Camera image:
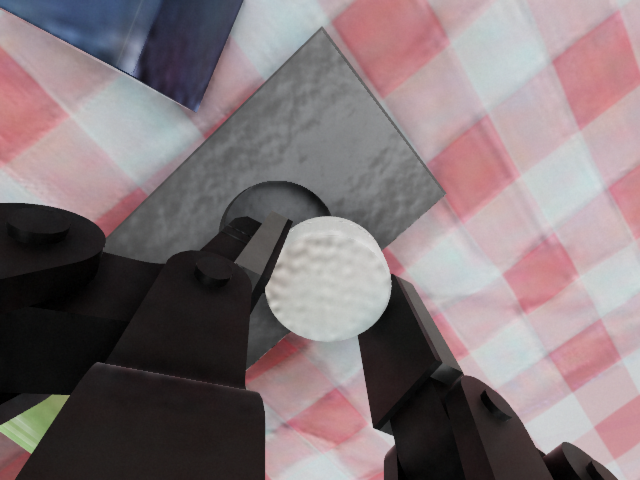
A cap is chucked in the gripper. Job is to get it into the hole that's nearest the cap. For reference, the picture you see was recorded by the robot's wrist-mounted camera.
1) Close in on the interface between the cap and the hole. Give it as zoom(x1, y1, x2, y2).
zoom(80, 80, 430, 430)
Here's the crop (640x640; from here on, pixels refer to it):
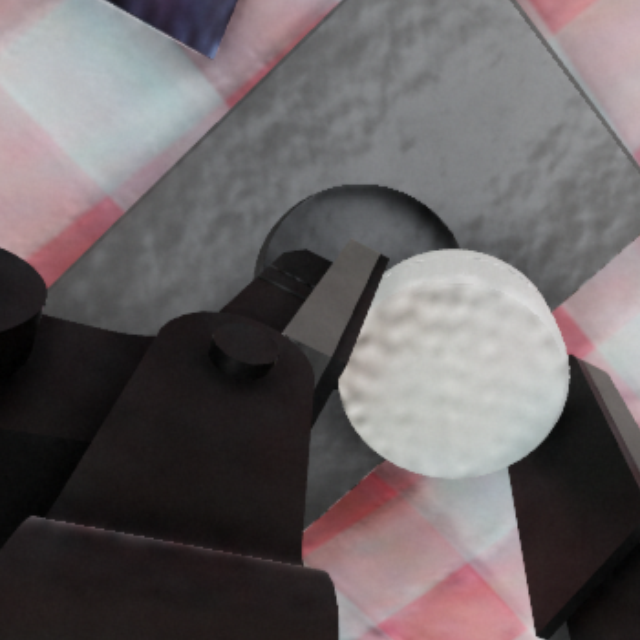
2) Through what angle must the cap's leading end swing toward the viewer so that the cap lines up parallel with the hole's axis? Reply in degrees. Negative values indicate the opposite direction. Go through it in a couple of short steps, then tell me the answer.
Leading end at (452, 347)
10 mm back along its center line: (453, 376)
If it were straight, that would be at (461, 368)
The difference has a component of 6.2 px away from the viewer
At about 5.99 px/mm, that's 6.2 / 5.99 = 1.0 mm
Its back end leans asin(1.0 / 10) = 6° that way, so its leading end points toward the viewer
Final answer: -6
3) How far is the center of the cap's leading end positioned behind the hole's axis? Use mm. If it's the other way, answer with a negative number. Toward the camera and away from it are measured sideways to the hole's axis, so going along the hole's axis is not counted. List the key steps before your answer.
Leading end at (452, 347), hole at (363, 293)
Gap along the axis ≈ 10.3 mm
Pushed straight in, it lands at (445, 330)
Its miss has a component of 50.5 px away from the viewer
Scale that way ≈ 5.06 px/mm
Offset = 50.5 / 5.06 = 10.0 mm
Final answer: +10.0
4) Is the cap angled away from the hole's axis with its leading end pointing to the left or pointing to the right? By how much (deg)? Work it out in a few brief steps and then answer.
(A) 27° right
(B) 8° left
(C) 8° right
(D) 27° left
Leading end at (452, 347)
10 mm back along its center line: (453, 376)
If it were straight, that would be at (461, 368)
The difference has a component of 8.7 px to the left
At about 6.4 px/mm, that's 8.7 / 6.4 = 1.4 mm
Its back end leans asin(1.4 / 10) = 8° that way, so its leading end points to the right
Final answer: C
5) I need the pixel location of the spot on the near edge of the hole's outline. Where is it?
(342, 185)
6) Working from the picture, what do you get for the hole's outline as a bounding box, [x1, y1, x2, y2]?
[253, 184, 468, 392]
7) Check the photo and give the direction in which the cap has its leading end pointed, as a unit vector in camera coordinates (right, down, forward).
[0.01, -0.34, 0.94]
